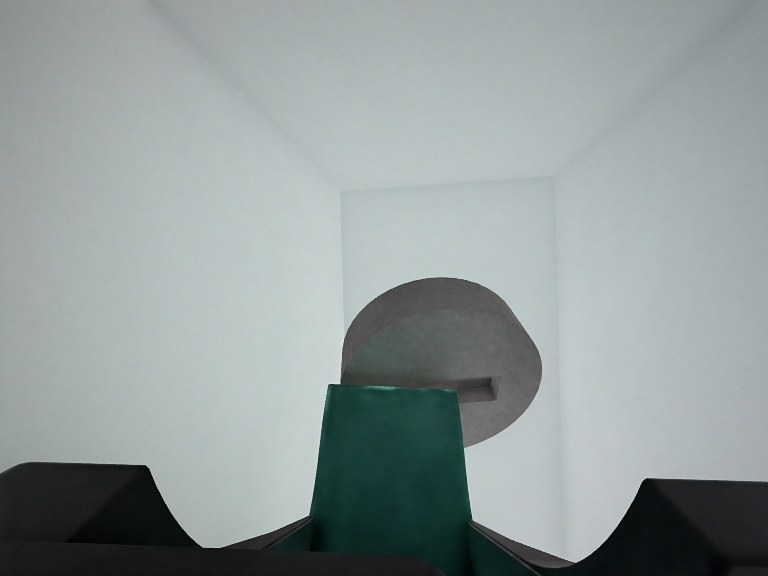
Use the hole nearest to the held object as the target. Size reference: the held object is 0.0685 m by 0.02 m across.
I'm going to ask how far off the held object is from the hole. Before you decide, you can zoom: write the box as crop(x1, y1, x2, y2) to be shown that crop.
crop(220, 226, 570, 576)
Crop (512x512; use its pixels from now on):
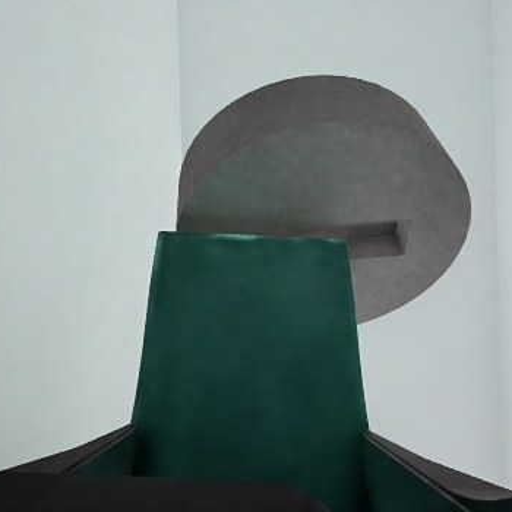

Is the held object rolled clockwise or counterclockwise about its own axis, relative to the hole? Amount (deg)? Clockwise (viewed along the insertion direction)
4° clockwise

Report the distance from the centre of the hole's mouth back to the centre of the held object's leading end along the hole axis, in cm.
0.96

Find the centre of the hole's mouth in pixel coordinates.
(323, 244)

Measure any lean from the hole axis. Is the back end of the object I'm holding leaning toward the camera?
No.

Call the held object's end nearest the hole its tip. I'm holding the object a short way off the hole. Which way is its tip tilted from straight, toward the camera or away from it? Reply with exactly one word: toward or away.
toward

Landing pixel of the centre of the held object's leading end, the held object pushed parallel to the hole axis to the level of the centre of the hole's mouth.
(249, 230)

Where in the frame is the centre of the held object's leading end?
(251, 249)

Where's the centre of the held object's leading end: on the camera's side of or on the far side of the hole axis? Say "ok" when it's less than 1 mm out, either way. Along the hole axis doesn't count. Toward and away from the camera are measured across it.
Camera's side

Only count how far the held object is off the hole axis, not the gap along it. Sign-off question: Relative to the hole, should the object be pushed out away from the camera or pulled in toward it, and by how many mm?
Out away from the camera, 15.4 mm

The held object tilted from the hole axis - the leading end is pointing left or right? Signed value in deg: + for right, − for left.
7

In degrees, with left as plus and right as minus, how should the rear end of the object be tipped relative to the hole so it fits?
-7°

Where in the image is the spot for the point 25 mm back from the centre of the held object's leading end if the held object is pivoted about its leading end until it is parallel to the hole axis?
(257, 309)

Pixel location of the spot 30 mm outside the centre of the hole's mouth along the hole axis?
(341, 310)

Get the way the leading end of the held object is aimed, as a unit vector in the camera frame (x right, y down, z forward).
[0.03, -0.61, 0.79]

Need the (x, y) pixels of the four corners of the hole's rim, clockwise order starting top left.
(237, 232), (411, 218), (404, 255), (239, 268)
